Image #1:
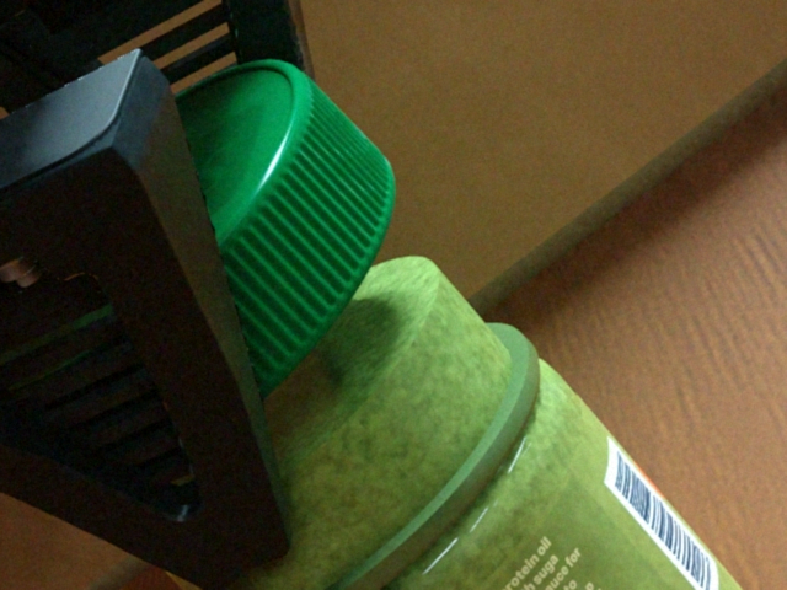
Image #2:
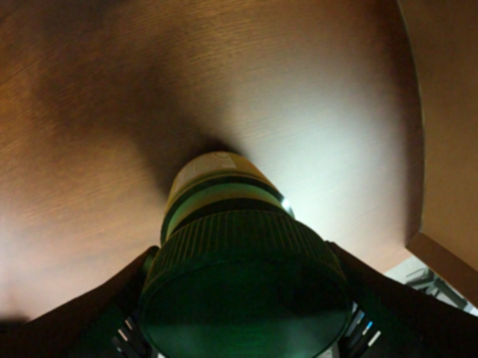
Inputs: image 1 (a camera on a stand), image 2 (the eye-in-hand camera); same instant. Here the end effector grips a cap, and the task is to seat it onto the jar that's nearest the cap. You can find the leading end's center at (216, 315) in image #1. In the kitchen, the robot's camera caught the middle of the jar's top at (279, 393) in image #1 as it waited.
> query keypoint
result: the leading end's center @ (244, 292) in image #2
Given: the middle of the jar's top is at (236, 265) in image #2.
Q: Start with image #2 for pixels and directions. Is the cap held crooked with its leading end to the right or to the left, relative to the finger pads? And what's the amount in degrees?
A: 1° left
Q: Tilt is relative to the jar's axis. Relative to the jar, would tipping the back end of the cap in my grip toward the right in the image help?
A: Yes
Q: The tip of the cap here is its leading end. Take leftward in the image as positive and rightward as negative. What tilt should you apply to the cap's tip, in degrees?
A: 8°
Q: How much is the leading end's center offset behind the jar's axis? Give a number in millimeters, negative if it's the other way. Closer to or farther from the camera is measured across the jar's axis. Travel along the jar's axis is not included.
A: +0.8
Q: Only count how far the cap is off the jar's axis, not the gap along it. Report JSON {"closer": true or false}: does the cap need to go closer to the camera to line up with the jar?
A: {"closer": true}
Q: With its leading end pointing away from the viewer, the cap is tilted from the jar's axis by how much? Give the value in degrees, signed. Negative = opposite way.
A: 0
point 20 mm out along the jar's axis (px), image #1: (191, 296)
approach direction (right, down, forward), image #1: [0.62, 0.72, 0.30]
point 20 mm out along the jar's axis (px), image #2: (245, 300)
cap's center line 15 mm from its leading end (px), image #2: (246, 325)
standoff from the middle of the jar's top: 15.4 mm
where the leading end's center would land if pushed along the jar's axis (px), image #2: (237, 267)
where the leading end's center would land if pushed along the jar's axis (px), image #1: (283, 390)
